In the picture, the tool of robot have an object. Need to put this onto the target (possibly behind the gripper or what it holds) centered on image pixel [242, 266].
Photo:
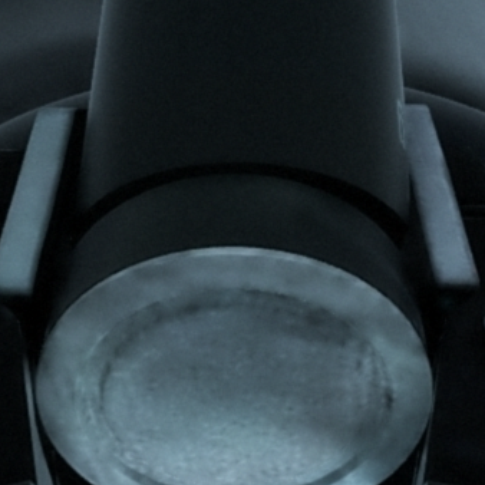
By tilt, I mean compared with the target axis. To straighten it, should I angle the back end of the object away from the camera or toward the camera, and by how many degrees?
Away from the camera, 21 degrees
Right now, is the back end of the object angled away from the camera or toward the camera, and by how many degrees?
Toward the camera, 21 degrees
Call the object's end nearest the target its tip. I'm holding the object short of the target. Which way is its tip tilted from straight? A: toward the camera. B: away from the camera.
B
